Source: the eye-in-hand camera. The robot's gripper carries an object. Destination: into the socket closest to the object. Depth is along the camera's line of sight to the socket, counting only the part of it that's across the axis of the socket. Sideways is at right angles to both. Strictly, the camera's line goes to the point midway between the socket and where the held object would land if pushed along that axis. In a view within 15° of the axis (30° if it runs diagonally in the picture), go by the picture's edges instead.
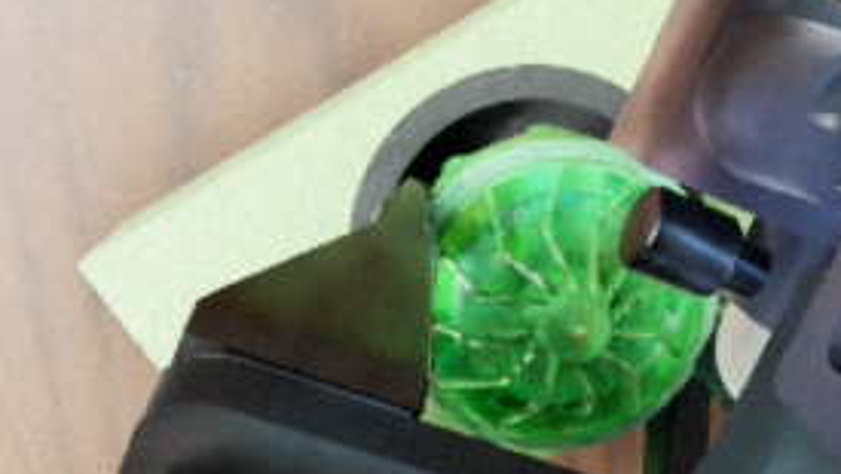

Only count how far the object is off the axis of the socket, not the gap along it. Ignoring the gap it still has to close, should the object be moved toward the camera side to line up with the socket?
Yes
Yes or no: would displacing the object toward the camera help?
Yes
